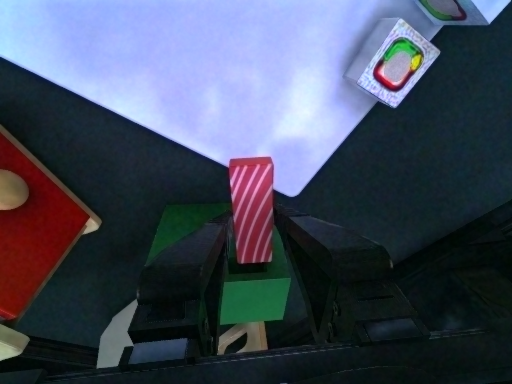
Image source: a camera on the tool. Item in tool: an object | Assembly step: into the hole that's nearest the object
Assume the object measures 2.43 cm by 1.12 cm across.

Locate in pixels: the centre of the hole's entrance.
(247, 264)
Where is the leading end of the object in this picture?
(254, 257)
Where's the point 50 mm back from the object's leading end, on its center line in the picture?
(252, 198)
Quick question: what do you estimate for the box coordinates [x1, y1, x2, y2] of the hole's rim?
[227, 255, 267, 274]
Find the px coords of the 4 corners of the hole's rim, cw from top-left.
(227, 257), (264, 255), (267, 272), (227, 274)
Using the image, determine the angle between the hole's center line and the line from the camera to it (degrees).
37 degrees
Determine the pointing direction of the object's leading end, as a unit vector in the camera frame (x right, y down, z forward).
[0.03, 0.86, 0.51]
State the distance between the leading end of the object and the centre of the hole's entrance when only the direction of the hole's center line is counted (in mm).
3.9 mm
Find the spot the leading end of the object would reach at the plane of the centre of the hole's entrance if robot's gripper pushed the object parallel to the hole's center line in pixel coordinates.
(254, 260)
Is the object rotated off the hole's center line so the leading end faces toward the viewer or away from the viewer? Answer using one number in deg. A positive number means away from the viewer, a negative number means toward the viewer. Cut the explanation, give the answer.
-4
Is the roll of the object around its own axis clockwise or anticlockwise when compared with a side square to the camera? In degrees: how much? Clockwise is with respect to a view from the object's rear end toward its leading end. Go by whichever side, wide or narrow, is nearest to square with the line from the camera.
anticlockwise, 2 degrees
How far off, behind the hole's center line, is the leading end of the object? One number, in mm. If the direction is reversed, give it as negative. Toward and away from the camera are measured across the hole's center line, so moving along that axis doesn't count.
3.6
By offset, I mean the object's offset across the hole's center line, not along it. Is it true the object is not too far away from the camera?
No
